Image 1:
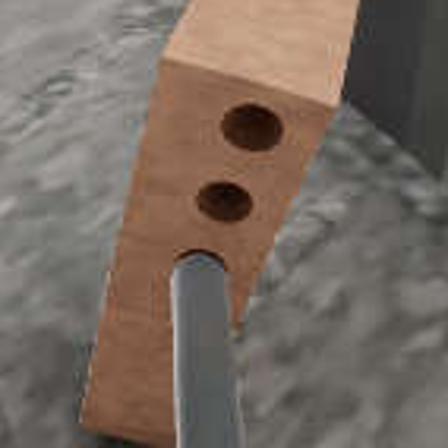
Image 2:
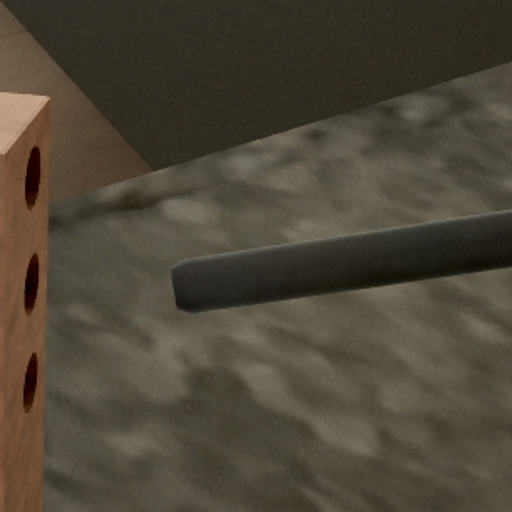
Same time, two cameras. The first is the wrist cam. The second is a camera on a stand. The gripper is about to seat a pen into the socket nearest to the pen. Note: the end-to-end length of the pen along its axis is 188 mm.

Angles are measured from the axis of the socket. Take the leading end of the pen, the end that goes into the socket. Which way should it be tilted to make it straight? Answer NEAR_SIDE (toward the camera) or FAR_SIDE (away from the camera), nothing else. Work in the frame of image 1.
NEAR_SIDE

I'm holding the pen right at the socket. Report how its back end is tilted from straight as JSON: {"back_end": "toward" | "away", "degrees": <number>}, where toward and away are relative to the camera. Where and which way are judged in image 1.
{"back_end": "toward", "degrees": 12}

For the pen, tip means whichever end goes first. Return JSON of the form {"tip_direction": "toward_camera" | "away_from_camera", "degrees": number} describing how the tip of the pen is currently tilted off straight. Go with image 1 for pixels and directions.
{"tip_direction": "away_from_camera", "degrees": 12}

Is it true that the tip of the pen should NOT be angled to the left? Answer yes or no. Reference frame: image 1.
yes

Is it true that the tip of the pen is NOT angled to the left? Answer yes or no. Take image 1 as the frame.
no

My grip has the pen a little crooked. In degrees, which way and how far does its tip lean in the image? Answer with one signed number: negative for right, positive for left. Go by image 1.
10°

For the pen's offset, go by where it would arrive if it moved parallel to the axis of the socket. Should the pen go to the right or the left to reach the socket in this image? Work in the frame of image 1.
The right

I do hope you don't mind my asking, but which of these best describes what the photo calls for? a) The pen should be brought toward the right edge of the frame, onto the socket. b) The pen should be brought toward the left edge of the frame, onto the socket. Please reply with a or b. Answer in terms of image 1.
a

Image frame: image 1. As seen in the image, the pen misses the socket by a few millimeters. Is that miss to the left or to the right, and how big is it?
To the left, 0.8 mm

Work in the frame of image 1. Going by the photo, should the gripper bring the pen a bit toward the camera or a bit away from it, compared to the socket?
A bit away from the camera, 2.3 mm.

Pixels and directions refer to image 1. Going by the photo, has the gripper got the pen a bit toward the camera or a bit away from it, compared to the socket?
A bit toward the camera, 2.3 mm.
